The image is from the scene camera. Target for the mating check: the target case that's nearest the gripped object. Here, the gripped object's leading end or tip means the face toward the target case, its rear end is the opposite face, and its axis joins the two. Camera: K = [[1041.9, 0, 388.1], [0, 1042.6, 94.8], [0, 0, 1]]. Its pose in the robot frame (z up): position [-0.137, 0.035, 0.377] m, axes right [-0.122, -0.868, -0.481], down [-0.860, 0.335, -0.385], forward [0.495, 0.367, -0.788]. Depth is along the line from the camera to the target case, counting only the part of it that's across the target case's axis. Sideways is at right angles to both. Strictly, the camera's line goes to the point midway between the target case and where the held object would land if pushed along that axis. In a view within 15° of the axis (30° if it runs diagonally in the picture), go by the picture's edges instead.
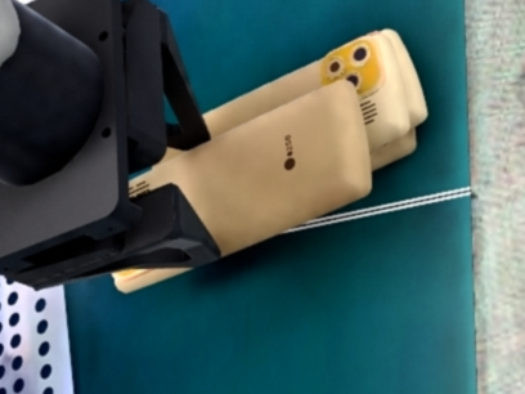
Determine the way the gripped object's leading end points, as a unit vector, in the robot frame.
[0.01, -0.03, -1.00]

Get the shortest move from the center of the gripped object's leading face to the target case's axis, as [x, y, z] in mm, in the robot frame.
[28.5, -12.0, 0.0]

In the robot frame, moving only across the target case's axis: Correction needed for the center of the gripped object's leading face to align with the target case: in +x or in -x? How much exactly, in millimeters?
28.5 mm +x

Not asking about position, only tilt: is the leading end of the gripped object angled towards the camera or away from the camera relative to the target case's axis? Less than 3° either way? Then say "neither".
neither

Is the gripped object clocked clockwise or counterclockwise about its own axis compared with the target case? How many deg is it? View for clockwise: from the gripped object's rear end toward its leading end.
1.8° clockwise

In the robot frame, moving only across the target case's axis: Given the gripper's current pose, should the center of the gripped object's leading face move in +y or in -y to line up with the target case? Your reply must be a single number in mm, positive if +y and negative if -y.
-12.0

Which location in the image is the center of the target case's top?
(263, 131)

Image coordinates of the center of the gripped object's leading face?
(234, 191)

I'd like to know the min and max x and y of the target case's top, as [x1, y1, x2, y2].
[149, 28, 396, 230]

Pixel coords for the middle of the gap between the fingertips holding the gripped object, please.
(203, 200)

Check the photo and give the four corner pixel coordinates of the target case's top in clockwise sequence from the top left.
(149, 141), (375, 28), (396, 119), (157, 230)

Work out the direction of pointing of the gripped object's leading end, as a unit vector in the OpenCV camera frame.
[0.51, 0.37, 0.78]

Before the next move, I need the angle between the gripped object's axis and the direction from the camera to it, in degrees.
43.3

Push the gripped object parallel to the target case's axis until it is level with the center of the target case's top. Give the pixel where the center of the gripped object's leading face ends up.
(245, 196)

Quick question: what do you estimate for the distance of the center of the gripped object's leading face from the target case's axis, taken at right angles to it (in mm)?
30.9
